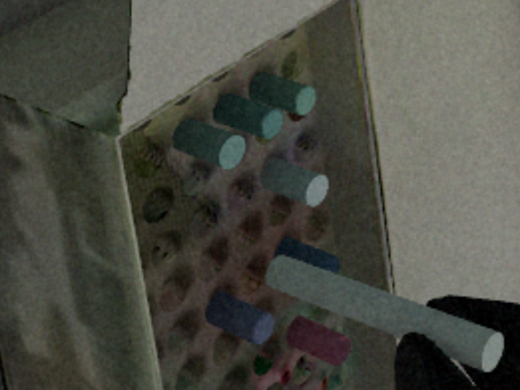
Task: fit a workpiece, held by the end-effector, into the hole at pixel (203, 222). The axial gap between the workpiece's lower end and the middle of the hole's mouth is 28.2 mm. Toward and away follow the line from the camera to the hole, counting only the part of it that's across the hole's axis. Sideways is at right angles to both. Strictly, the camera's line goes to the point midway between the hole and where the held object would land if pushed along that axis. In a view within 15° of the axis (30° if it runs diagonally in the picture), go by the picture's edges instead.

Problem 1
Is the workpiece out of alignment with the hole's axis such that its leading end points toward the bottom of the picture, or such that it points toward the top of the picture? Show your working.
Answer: Leading end at (275, 270)
50 mm back along its center line: (424, 326)
If it were straight, that would be at (420, 332)
The difference has a component of 7.4 px toward the top of the picture
At about 4.77 px/mm, that's 7.4 / 4.77 = 1.6 mm
Its rear end leans asin(1.6 / 50) = 2° that way, so its leading end points toward the bottom of the picture
Answer: down
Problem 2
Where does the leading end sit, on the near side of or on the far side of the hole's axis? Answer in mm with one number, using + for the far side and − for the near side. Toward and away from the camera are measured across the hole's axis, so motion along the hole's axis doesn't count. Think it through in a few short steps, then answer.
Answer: Leading end at (275, 270), hole at (203, 222)
Gap along the axis ≈ 28.2 mm
Pushed straight in, it lands at (203, 239)
Its miss has a component of 8.1 px to the far side
Scale that way ≈ 2.53 px/mm
Offset = 8.1 / 2.53 = 3.2 mm
Answer: 3.2
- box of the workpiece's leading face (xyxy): [264, 254, 287, 286]
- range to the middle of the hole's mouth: 39.1 cm
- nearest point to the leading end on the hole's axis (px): (276, 252)
